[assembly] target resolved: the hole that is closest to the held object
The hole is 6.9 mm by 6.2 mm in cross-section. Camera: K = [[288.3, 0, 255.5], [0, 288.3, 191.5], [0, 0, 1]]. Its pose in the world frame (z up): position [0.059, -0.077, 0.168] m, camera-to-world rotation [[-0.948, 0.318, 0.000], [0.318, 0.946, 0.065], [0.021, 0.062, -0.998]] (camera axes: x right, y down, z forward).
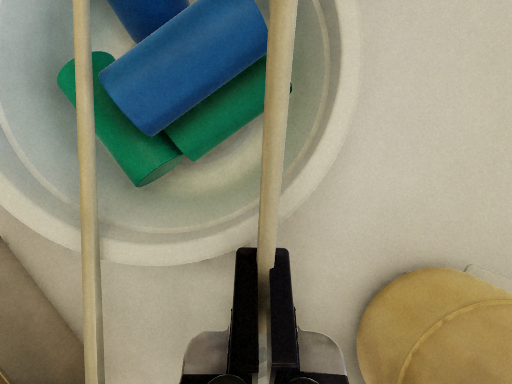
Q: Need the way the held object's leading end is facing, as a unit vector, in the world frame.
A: [0.30, 0.82, -0.49]
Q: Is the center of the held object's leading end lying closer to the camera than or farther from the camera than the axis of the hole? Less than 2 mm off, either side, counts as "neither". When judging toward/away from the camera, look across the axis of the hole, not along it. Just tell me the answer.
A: neither
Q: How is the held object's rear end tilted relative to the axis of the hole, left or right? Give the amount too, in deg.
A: 1° right
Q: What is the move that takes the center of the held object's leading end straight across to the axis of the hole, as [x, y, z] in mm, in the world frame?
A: [-0.6, 0.3, 0.2]
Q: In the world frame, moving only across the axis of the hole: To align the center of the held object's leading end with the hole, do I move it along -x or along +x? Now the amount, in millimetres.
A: 0.6 mm -x
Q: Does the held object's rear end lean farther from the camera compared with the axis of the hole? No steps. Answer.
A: no
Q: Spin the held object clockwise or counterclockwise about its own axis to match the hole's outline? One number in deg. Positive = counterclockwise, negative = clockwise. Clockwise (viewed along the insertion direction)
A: 21
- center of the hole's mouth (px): (260, 355)
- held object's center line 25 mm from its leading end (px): (263, 285)
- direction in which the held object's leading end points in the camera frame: [-0.03, 0.84, 0.54]
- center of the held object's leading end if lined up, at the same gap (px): (262, 329)
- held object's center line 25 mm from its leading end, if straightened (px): (263, 276)
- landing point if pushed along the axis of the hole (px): (259, 354)
